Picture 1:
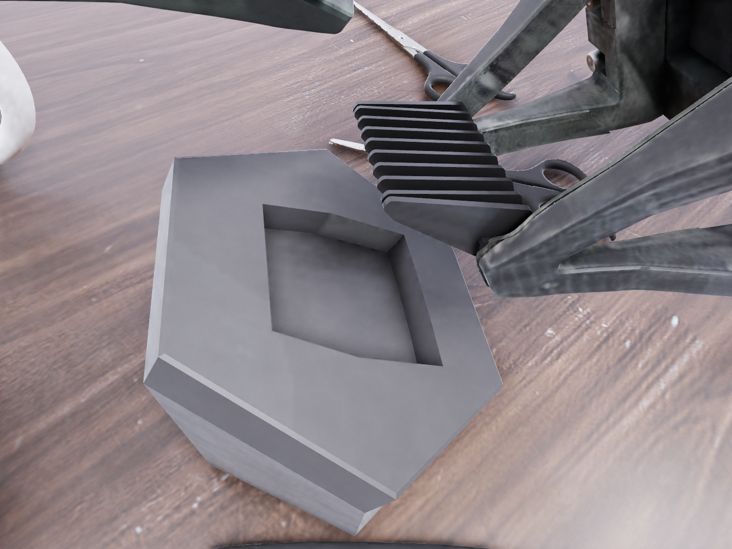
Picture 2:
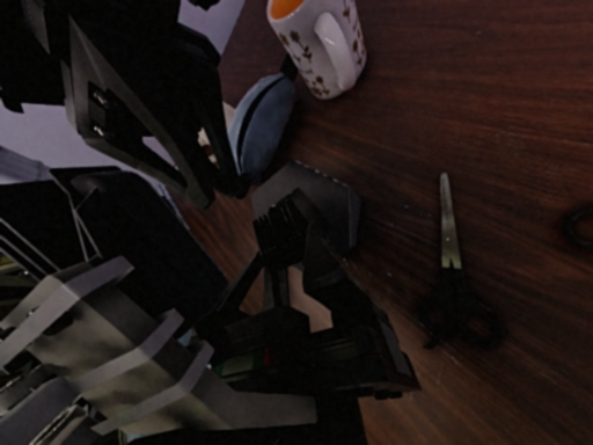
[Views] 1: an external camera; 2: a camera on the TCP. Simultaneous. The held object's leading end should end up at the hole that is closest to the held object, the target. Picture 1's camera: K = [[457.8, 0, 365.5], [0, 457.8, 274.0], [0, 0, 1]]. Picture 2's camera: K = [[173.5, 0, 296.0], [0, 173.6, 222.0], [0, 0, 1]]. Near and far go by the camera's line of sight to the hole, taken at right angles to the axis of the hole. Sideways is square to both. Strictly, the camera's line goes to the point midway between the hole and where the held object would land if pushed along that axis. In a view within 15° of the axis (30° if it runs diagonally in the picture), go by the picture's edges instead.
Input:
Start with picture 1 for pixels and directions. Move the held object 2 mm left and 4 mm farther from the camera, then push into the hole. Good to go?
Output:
Not yet. That move goes the wrong way. Tilt the held object's tail end 7.3° closer to the camera, pivoting on its leading end. Roll it 3.2° counterclockwise, as seen from its tail end. Shift the held object 2 mm left and 4 mm closer to the camera. Then guide it straight in.
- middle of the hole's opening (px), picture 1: (353,279)
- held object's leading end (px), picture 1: (438,200)
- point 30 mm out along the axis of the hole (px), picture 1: (410,218)
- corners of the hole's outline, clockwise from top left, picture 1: (261,192), (405,235), (444,366), (273,348)
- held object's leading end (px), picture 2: (287,234)
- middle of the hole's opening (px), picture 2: (297,220)
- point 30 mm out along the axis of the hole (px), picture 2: (286,228)
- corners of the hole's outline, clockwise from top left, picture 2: (265,211), (302,184), (332,231), (292,252)
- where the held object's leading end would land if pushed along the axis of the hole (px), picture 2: (300,223)
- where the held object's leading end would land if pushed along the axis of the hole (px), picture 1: (364,277)

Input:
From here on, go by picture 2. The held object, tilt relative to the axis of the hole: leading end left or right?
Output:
left

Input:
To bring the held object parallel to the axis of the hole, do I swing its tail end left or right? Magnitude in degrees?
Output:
left, 7.1°
